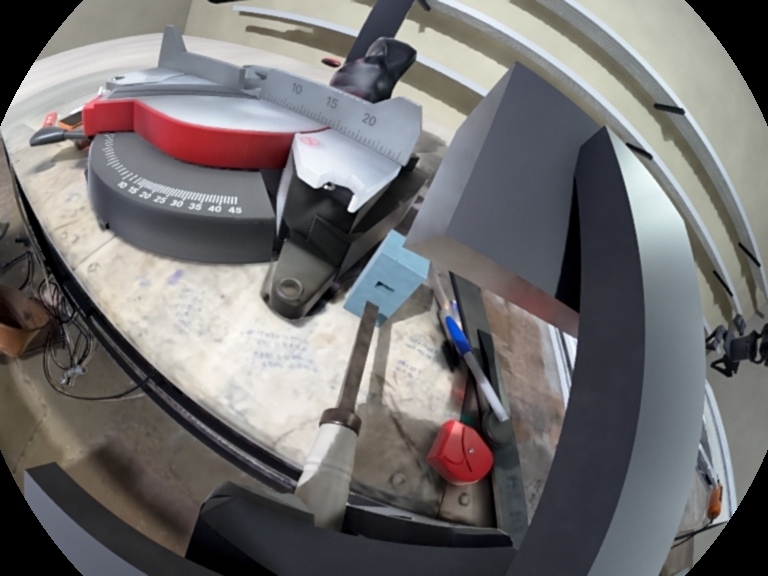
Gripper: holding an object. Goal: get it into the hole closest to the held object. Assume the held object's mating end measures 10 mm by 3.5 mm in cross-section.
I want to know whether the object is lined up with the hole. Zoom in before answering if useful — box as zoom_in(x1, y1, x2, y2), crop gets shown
zoom_in(330, 250, 430, 350)
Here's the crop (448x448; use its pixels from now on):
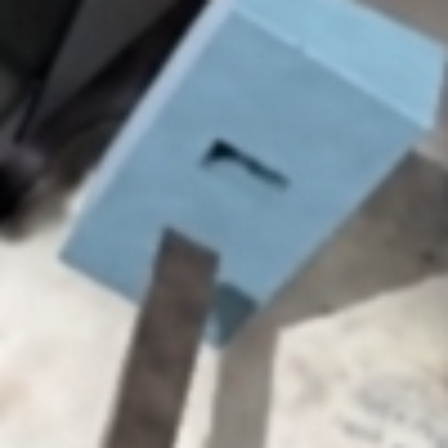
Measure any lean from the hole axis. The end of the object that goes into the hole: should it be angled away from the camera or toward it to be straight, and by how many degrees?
Toward the camera, 6°
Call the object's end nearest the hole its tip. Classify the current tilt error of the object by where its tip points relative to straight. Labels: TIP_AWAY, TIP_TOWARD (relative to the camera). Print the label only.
TIP_AWAY
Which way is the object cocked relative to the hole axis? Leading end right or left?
left
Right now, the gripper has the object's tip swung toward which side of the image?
Left
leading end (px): x=192, y=240
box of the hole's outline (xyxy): [196, 137, 291, 207]
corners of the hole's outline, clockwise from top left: x=217, y=137, x=291, y=181, x=268, y=207, x=196, y=165
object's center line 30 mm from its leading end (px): x=155, y=376
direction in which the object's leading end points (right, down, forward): [0.15, -0.60, 0.79]
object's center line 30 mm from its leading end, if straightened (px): x=137, y=384
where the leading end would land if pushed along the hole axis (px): x=221, y=167
